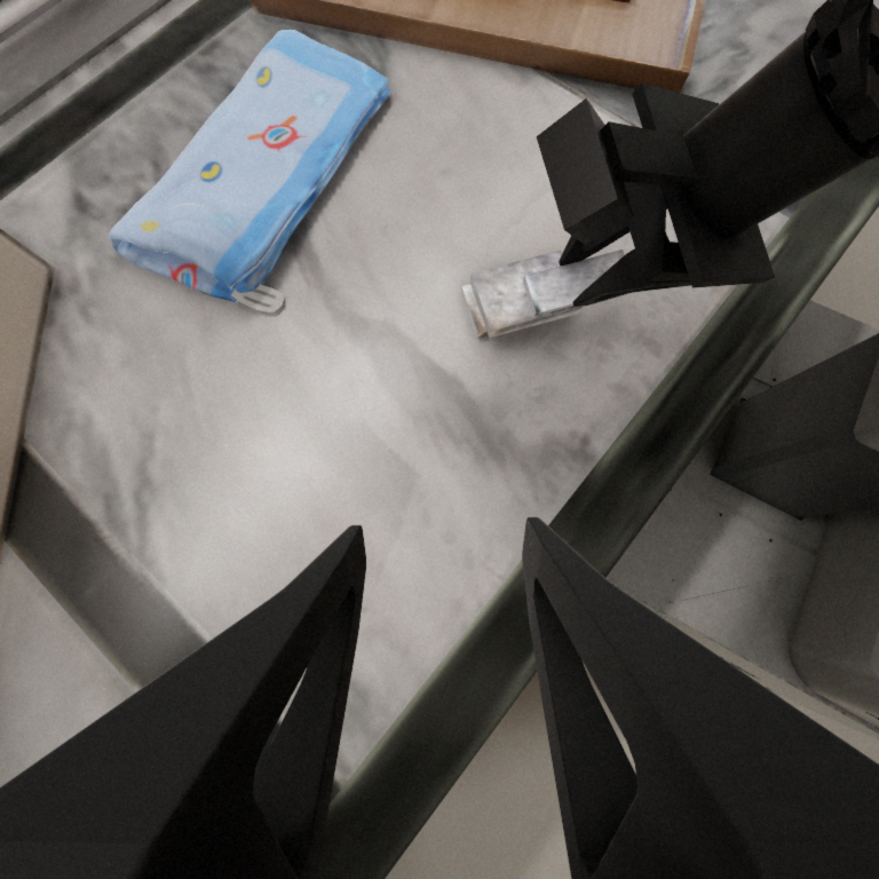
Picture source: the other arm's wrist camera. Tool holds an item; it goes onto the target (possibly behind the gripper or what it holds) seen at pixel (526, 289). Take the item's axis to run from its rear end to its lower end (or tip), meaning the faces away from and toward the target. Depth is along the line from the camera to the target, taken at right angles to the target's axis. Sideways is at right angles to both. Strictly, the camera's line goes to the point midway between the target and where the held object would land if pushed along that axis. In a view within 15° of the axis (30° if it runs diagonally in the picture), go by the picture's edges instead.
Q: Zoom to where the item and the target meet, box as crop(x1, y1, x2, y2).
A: crop(430, 180, 750, 500)
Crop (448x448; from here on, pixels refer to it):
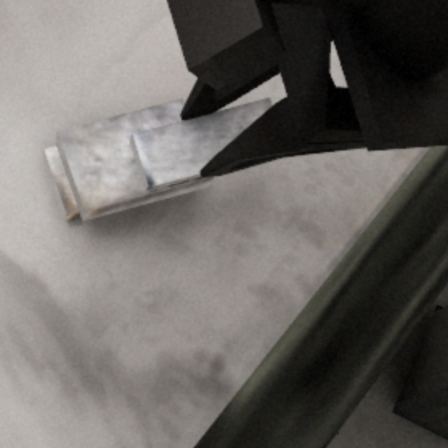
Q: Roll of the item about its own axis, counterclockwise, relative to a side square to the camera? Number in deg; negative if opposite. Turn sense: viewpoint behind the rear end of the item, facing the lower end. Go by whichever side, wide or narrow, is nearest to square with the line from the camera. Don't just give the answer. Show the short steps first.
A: Across its lower end, its midline runs from (196, 122) to (212, 173)
Square to the camera, that would run from (182, 131) to (225, 164)
So it's rolled about 36° clockwise
Answer: -36
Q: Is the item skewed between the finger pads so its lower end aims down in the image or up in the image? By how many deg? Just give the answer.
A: 0°
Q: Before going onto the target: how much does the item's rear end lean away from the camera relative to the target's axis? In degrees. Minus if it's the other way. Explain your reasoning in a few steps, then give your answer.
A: Lower end at (204, 148)
10 mm back along its center line: (211, 139)
If it were straight, that would be at (209, 136)
The difference has a component of 2.5 px closer to the camera
At about 1.71 px/mm, that's 2.5 / 1.71 = 1.5 mm
Its rear end leans asin(1.5 / 10) = 9° that way, so its lower end points farther from the camera
Answer: -9
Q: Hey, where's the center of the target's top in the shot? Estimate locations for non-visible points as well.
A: (134, 152)
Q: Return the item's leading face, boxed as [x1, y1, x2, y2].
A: [129, 105, 279, 191]
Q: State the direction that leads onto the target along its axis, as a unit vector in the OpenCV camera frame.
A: [0.02, 0.25, 0.97]
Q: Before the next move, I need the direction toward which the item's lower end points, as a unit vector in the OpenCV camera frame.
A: [-0.02, 0.07, 1.00]
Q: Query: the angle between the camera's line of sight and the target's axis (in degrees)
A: 35
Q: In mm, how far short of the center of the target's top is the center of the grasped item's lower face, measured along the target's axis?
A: 10.7 mm
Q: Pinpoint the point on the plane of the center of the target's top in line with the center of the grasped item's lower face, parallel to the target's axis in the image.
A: (198, 159)
